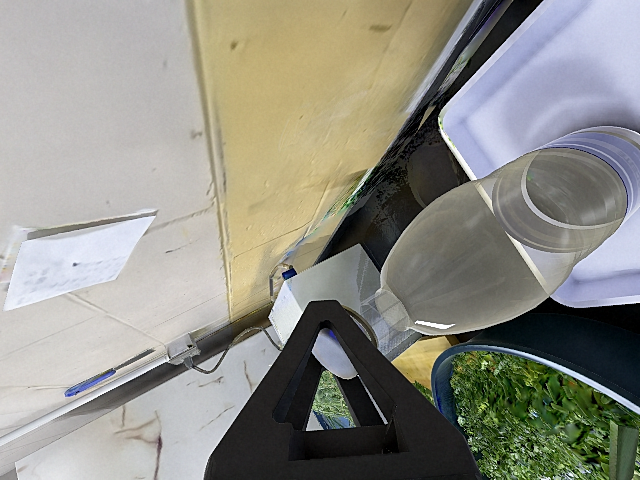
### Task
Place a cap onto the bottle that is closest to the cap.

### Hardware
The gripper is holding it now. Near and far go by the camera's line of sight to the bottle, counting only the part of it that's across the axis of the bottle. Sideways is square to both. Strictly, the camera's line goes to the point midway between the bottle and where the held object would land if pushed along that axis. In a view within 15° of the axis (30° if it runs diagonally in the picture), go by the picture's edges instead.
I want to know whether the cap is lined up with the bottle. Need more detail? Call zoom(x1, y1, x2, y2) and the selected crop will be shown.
zoom(310, 250, 460, 400)
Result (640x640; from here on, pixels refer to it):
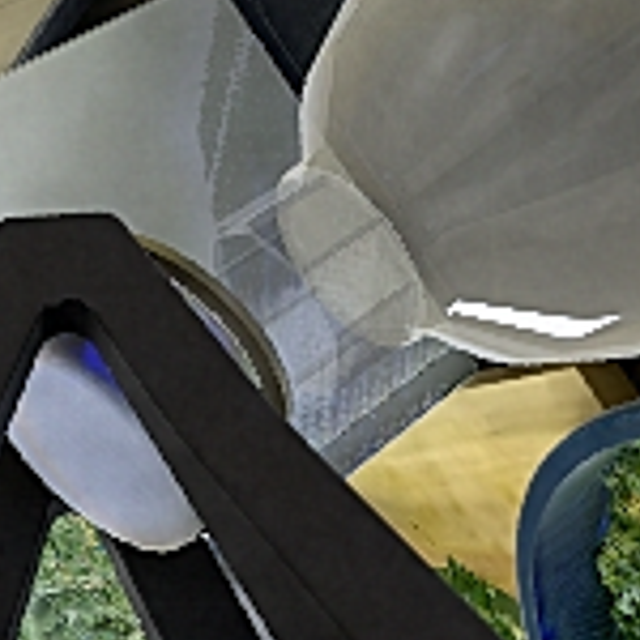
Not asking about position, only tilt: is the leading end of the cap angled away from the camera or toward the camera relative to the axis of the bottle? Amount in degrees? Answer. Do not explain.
away, 9°
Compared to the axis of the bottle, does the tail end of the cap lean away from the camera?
no
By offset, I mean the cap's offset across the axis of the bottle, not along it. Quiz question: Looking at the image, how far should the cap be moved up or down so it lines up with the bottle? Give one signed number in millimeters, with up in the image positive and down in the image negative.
-3 mm
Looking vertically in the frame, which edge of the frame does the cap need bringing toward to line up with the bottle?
The bottom edge
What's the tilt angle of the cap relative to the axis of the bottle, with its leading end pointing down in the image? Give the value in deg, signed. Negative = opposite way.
-14
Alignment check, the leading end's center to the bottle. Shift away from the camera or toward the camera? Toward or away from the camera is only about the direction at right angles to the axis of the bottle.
away
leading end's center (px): (171, 341)
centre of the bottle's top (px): (269, 309)
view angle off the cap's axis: 59°
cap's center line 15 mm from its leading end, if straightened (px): (71, 407)
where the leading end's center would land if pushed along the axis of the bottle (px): (273, 273)
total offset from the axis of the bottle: 7 mm
